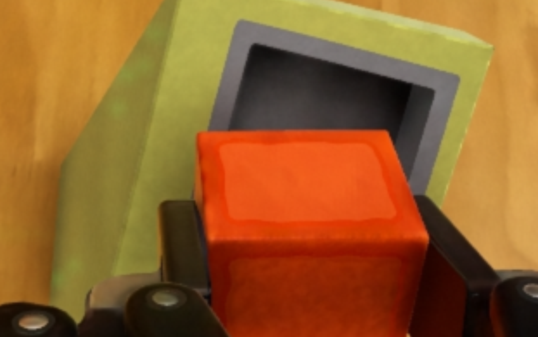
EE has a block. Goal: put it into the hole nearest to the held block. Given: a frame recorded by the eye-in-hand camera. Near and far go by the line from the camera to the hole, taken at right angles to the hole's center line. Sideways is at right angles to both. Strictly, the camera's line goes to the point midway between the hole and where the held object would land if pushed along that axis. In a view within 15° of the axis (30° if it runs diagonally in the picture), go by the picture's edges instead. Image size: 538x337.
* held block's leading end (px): [283, 199]
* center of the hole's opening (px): [318, 155]
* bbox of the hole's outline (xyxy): [203, 42, 439, 262]
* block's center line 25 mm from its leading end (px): [305, 296]
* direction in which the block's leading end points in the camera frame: [-0.02, -0.60, 0.80]
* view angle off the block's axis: 45°
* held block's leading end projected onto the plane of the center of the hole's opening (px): [276, 173]
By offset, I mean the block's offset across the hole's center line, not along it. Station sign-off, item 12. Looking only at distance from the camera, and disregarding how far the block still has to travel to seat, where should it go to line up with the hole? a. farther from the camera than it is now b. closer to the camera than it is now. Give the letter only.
b
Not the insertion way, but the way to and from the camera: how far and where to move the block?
1 mm closer to the camera
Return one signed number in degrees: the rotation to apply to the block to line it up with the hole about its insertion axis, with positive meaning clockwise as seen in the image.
13
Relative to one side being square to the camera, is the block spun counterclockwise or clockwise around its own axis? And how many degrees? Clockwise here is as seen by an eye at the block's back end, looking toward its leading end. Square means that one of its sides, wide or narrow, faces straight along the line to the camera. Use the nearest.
clockwise, 14°
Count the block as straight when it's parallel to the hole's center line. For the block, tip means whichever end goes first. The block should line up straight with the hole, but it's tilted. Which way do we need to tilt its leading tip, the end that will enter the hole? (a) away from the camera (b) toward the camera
a
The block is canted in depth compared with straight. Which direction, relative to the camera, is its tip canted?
Toward the camera
